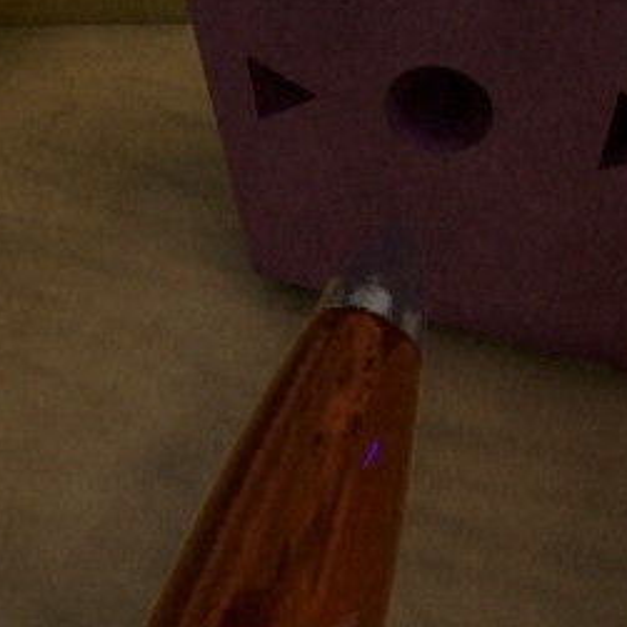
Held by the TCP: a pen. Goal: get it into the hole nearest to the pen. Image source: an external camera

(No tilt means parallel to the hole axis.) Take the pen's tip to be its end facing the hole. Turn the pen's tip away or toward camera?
toward

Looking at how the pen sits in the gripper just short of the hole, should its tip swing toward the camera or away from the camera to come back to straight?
Its tip should swing 6° toward the camera.

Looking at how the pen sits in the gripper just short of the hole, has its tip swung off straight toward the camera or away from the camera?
Its tip has swung 6° away from the camera.

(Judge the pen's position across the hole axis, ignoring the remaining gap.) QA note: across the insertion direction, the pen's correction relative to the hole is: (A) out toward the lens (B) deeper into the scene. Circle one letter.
B

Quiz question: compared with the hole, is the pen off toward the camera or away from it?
Toward it

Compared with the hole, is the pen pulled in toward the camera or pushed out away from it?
Pulled in

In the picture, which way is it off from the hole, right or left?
right
